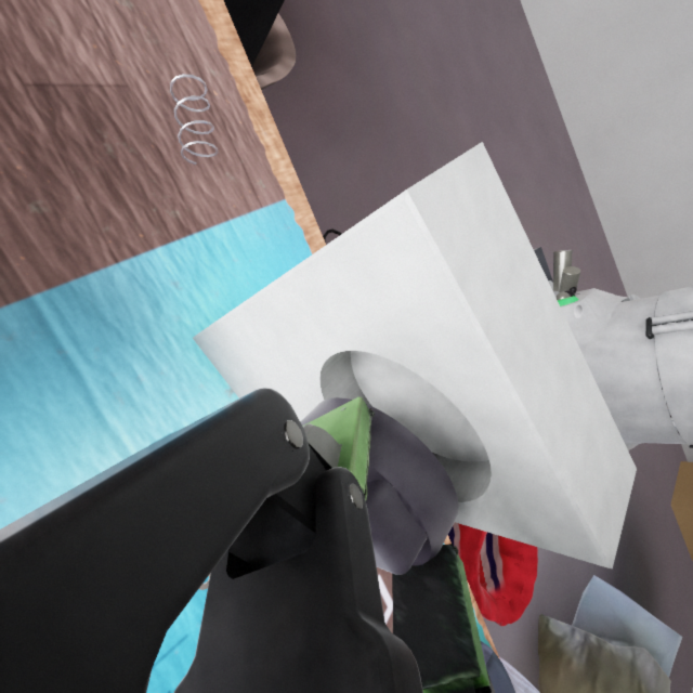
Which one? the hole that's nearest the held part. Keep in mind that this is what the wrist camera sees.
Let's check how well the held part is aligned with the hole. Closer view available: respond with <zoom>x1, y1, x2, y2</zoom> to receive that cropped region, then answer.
<zoom>210, 230, 570, 590</zoom>
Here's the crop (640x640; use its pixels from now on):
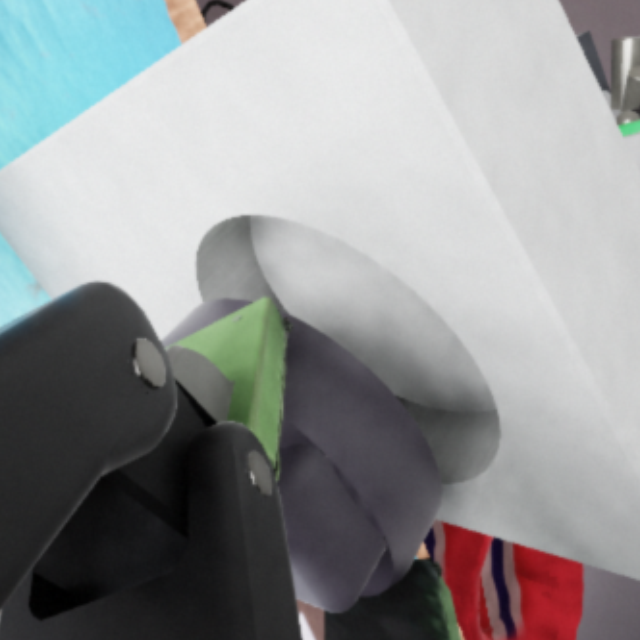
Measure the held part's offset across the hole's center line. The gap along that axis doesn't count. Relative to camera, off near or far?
Far
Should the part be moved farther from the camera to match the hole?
No
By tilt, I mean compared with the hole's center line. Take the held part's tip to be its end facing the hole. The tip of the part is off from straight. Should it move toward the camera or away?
toward
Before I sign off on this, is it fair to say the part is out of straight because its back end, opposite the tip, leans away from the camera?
No
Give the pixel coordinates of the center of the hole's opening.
[327, 356]
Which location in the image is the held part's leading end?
[299, 417]
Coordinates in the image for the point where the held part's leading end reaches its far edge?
[262, 463]
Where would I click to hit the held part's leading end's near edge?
[352, 351]
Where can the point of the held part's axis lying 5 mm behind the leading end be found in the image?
[285, 435]
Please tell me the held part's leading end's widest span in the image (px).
318
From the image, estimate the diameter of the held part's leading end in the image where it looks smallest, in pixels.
143
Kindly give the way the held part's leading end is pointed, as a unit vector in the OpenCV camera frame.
[0.60, -0.53, 0.60]
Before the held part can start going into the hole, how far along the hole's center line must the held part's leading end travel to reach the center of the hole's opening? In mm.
3.1 mm
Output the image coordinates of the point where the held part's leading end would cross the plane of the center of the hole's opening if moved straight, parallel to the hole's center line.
[307, 406]
